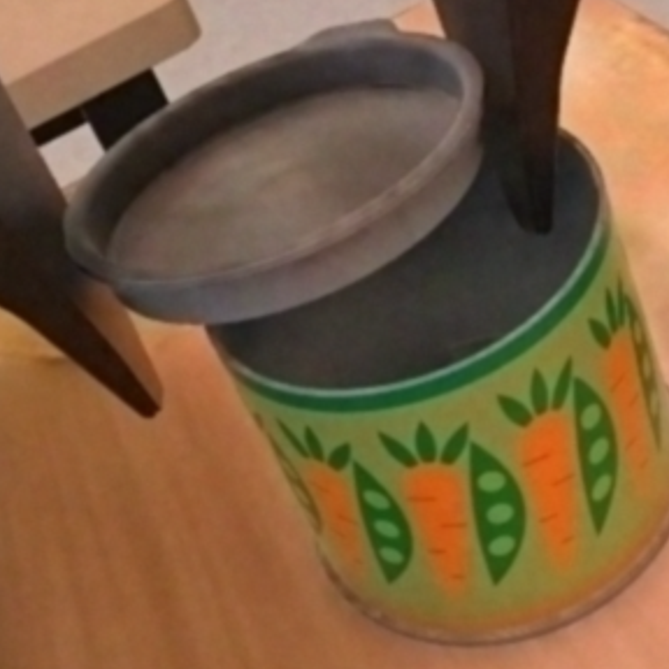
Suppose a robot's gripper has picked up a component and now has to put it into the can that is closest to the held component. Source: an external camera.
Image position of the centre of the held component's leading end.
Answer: (292, 195)
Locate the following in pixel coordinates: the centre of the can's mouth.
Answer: (395, 234)
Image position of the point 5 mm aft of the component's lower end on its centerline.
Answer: (280, 168)
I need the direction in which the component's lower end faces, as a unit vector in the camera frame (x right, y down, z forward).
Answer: [0.35, 0.85, 0.39]
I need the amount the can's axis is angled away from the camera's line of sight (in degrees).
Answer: 53
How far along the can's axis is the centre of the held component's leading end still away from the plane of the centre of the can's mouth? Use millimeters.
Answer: 11.0 mm
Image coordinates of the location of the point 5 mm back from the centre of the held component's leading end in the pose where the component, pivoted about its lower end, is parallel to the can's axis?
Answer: (280, 169)
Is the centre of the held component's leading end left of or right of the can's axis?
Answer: left
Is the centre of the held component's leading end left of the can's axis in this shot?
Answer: yes
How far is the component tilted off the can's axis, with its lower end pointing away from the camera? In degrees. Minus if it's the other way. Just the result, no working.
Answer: -6
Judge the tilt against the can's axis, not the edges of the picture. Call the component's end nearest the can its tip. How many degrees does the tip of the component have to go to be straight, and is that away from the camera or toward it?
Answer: 6°, away from the camera
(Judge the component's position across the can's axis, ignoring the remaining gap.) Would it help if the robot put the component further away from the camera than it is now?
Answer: No
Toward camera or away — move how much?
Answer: 4.3 mm toward the camera.
